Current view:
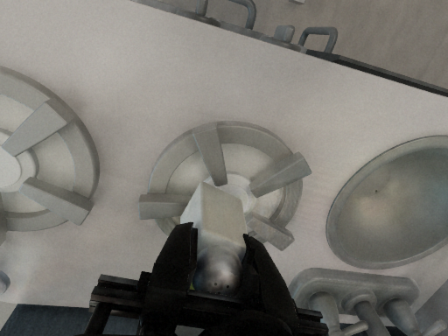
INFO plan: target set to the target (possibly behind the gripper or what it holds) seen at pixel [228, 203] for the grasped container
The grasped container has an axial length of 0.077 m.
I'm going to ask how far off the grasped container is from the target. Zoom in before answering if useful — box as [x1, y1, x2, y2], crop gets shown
[70, 66, 340, 336]
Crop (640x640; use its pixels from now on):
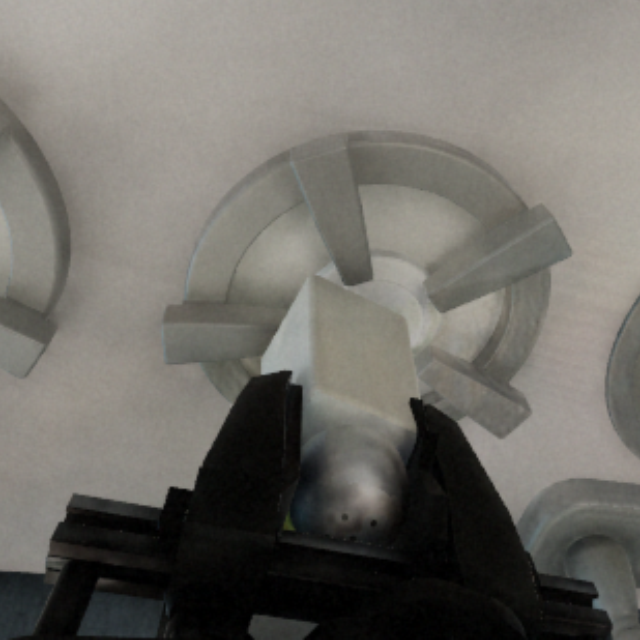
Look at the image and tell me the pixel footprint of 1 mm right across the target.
2.9
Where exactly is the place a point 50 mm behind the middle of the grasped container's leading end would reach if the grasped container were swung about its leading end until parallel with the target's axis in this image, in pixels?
(345,468)
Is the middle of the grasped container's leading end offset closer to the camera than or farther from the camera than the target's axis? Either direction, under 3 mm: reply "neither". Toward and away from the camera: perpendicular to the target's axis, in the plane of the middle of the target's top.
closer
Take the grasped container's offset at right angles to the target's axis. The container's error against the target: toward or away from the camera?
Toward
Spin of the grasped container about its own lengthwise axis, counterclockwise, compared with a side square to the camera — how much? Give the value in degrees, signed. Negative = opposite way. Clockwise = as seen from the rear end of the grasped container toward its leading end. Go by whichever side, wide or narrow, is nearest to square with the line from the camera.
-32
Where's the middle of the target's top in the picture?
(374,325)
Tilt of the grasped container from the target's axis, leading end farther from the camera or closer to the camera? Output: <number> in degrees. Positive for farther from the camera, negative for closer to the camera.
9
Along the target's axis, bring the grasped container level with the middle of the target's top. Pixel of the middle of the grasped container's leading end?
(331,306)
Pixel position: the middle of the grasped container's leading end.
(334,340)
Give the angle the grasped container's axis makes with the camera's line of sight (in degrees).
29 deg
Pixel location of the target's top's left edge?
(322,333)
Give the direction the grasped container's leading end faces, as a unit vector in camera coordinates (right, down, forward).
[-0.08, -0.33, 0.94]
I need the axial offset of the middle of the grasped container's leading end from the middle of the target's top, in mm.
19 mm
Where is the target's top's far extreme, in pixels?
(379,365)
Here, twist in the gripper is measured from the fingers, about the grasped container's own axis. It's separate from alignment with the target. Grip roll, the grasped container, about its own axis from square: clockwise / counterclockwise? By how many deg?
clockwise, 13 deg
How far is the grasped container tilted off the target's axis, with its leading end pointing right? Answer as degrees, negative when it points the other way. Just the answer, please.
0
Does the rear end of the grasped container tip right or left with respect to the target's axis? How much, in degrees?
0 deg
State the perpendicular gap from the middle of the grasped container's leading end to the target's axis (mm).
17 mm
